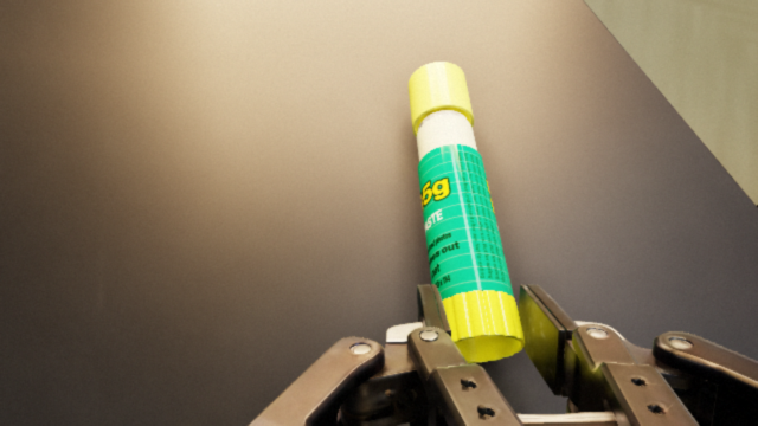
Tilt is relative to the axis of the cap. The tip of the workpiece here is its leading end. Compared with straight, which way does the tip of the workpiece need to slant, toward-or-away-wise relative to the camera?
Toward the camera
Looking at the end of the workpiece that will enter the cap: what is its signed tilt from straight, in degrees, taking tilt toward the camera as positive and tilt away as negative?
-5°
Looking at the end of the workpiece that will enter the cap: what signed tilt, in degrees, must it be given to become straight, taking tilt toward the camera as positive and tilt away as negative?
5°
